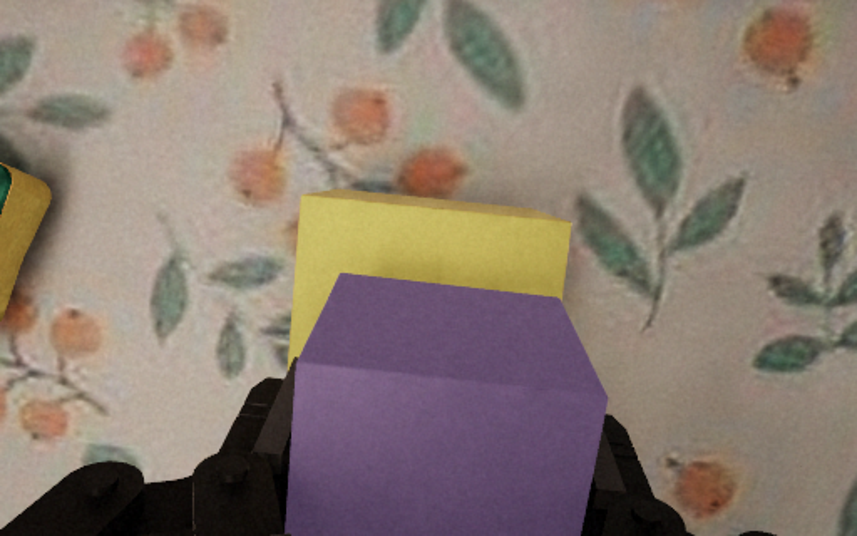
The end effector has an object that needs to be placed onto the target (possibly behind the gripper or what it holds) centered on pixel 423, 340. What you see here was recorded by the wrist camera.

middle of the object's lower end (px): (437, 385)
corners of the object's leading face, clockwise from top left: (339, 271), (560, 296), (526, 490), (323, 467)
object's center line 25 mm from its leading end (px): (436, 439)
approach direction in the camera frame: [0.00, -0.13, 0.99]
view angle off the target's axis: 13 degrees
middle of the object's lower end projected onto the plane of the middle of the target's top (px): (436, 363)
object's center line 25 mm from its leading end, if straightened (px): (438, 422)
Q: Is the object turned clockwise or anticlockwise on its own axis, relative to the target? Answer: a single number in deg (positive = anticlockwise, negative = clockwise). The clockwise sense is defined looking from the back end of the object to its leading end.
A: -1
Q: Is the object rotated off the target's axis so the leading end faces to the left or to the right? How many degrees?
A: 1 degree right
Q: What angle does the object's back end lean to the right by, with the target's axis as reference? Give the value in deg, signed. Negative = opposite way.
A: -1
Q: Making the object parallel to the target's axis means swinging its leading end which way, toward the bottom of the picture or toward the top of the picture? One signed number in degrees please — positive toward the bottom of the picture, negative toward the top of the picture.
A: 9
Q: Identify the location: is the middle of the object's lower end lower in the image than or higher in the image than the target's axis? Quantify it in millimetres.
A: 5.9 mm lower
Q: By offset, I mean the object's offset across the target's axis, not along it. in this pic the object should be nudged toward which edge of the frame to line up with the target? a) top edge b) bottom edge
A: a
